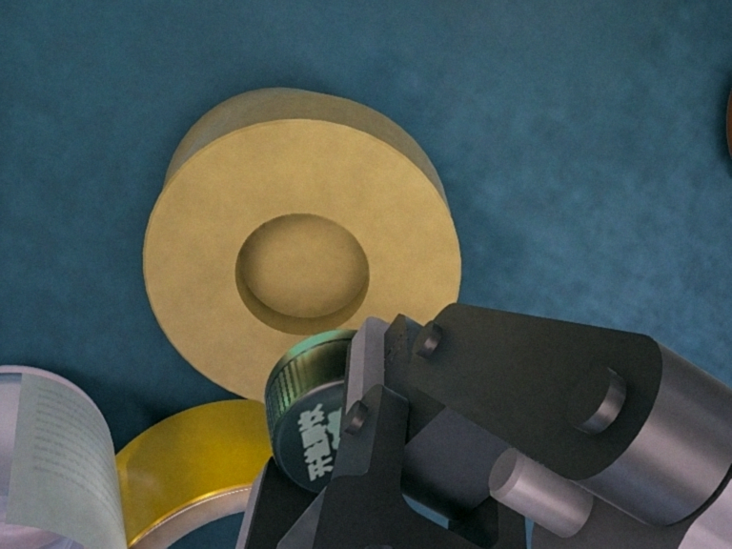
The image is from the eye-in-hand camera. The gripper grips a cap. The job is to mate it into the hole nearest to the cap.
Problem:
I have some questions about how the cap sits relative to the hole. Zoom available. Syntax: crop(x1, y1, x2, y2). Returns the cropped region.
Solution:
crop(80, 90, 500, 510)
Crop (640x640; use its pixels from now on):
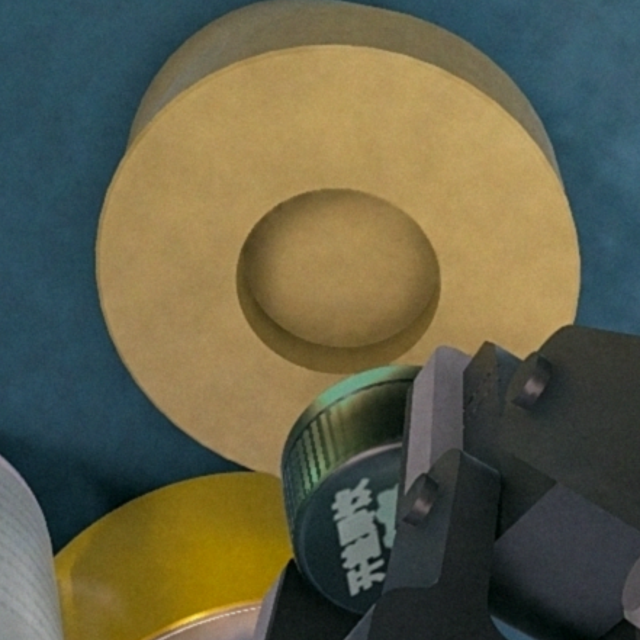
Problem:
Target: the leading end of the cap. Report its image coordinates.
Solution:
[391, 458]
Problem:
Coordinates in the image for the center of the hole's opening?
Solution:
[338, 284]
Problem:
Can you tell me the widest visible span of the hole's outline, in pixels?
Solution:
205 px
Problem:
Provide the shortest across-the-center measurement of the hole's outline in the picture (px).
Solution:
184 px
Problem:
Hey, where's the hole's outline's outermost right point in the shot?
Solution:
[440, 293]
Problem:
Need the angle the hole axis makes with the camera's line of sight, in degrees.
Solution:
25 degrees
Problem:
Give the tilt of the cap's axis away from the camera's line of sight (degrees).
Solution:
38 degrees
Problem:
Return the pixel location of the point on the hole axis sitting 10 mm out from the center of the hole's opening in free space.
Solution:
[334, 311]
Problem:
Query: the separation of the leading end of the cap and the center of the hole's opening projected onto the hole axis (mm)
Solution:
34.2 mm
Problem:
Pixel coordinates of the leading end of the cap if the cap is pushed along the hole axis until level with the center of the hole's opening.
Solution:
[396, 343]
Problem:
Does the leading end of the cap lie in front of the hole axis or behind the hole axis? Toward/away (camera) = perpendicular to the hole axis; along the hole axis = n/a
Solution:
Behind
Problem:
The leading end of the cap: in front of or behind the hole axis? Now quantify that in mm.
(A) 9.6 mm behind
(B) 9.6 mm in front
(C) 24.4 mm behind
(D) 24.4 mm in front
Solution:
A
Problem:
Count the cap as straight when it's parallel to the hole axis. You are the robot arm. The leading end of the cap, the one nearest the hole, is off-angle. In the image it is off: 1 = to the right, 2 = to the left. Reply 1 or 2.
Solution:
2
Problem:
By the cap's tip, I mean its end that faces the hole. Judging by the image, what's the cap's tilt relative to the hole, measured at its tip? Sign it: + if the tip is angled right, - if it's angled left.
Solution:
-12°
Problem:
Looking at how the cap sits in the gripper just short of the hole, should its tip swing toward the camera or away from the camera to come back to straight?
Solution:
Its tip should swing 3° away from the camera.
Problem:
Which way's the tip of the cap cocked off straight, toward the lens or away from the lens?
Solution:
Toward
